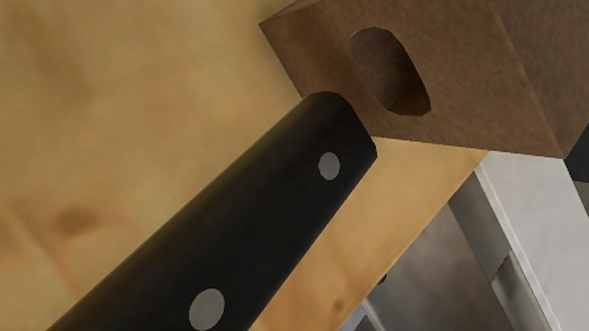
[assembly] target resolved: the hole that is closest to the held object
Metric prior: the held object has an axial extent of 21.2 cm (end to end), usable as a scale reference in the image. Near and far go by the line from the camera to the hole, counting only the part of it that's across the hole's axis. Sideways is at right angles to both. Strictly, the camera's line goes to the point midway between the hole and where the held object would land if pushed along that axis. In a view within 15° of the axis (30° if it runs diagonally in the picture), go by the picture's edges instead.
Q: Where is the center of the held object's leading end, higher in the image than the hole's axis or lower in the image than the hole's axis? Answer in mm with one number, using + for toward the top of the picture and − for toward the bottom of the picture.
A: -2.4
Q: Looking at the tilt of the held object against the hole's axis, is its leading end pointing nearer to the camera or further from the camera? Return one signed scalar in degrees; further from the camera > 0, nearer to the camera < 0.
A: 12
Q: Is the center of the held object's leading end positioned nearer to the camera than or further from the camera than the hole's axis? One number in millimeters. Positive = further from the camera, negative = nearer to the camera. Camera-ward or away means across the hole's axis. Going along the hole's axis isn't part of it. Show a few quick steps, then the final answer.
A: Leading end at [339, 127], hole at [388, 73]
Gap along the axis ≈ 12.2 mm
Pushed straight in, it lands at [366, 103]
Its miss has a component of 36.5 px further from the camera
Scale that way ≈ 1.8 px/mm
Offset = 36.5 / 1.8 = 20.3 mm
Answer: 20.3
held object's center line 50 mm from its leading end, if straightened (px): [195, 254]
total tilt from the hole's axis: 13 degrees
